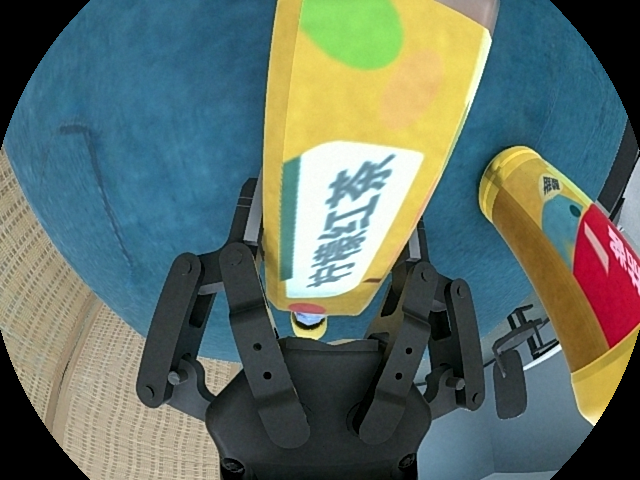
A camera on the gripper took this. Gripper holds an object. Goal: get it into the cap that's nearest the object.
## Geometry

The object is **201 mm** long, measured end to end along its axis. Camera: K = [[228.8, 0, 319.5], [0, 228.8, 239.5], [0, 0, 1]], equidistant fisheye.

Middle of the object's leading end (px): (308, 311)
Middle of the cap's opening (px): (308, 315)
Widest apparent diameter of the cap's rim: 32 px
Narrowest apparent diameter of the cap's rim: 27 px
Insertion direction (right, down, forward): [0.00, 0.73, 0.68]
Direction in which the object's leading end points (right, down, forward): [-0.15, 0.70, 0.70]
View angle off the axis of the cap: 29 degrees
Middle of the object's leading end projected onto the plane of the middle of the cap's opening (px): (309, 314)
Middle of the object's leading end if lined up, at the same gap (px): (308, 312)

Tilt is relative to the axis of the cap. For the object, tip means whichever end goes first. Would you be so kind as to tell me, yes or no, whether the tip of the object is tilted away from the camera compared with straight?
Yes
